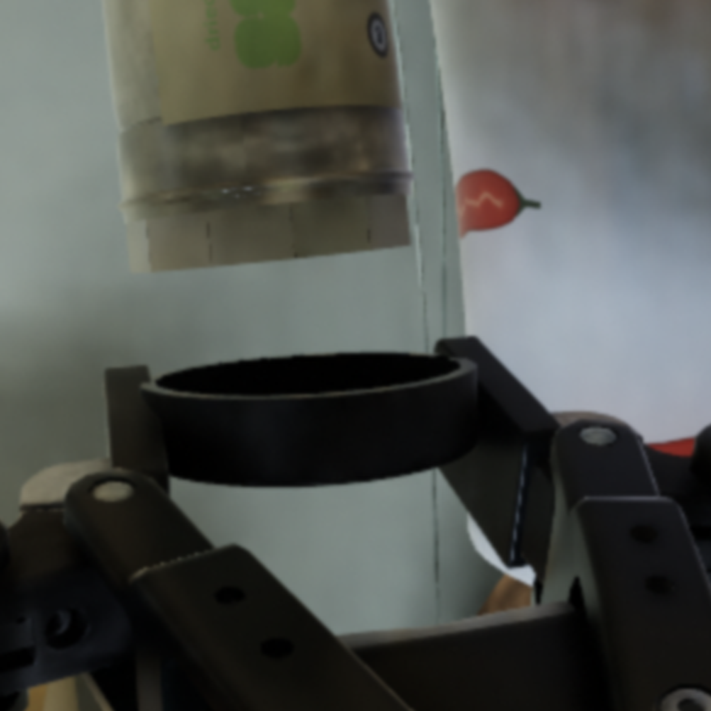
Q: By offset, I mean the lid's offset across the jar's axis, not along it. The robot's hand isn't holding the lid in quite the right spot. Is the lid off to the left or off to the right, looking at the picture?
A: It's off to the right.
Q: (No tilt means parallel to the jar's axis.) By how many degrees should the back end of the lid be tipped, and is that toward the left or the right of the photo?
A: 2°, toward the right.
